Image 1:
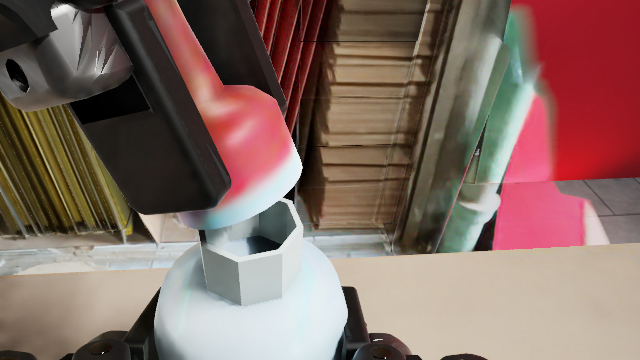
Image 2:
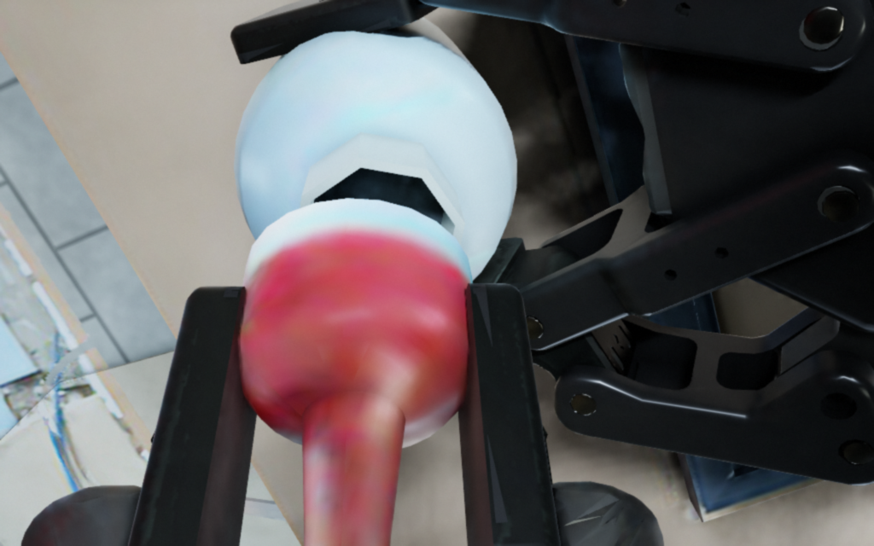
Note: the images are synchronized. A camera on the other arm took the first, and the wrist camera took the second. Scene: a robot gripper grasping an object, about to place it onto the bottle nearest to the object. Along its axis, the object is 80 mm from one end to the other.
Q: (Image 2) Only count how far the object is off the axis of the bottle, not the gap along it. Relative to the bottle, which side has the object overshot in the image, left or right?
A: Left
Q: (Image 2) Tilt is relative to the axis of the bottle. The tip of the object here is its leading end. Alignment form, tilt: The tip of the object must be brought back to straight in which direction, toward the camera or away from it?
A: The tip must be brought back 22.5° away from the camera.
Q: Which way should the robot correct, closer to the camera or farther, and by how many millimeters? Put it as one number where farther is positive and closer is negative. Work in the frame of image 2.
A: -2.8 mm
